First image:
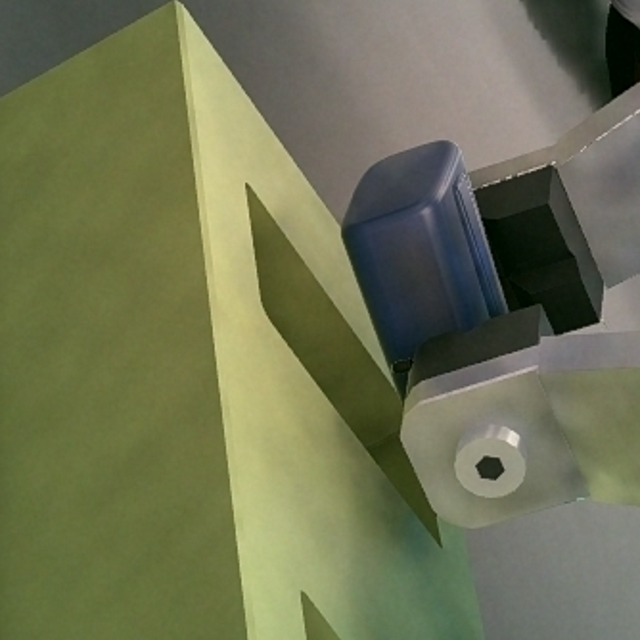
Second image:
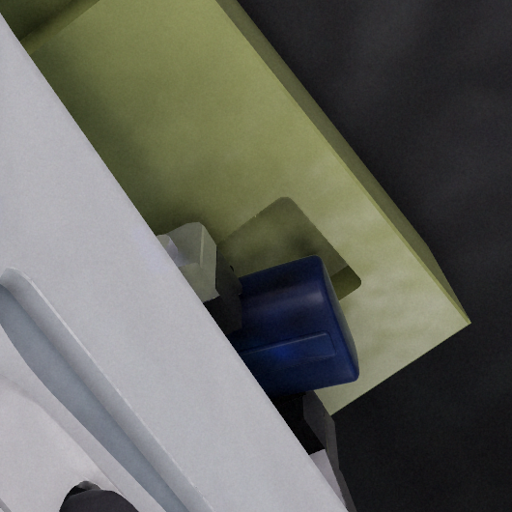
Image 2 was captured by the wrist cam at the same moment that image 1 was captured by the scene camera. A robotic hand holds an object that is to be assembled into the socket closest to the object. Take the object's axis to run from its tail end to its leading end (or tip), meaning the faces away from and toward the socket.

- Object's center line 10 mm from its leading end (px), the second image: (245, 352)
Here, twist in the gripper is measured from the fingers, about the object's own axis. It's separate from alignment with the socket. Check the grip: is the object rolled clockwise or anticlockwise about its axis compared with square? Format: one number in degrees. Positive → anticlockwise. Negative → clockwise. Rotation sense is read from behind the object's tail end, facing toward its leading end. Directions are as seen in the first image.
-9
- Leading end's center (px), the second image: (247, 321)
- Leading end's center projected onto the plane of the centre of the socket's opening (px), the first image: (345, 368)
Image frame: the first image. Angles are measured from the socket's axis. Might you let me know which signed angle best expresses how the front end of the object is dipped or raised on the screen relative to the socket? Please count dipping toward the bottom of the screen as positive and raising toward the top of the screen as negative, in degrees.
-13°
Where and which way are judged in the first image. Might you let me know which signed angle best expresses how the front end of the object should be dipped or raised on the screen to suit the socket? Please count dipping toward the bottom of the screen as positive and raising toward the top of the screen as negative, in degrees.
+13°
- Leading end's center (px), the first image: (395, 341)
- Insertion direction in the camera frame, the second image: [-0.20, -0.61, 0.76]
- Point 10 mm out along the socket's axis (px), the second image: (251, 329)
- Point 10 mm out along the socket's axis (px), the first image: (416, 328)
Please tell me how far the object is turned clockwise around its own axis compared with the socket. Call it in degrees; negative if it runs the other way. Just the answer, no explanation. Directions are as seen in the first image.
16
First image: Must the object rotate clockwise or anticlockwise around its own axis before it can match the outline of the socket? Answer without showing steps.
Anticlockwise
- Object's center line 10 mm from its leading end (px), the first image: (475, 321)
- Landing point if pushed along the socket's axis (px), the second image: (240, 300)
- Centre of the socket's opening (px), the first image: (343, 367)
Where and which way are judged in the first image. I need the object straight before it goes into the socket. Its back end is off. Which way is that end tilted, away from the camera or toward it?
Toward the camera.
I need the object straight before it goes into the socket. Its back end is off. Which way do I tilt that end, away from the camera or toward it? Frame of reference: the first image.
Away from the camera.
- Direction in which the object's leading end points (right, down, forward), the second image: [0.03, -0.60, 0.80]
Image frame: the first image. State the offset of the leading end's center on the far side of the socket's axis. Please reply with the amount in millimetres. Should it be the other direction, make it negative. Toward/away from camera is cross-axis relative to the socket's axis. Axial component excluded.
0.2
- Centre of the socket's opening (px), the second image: (241, 299)
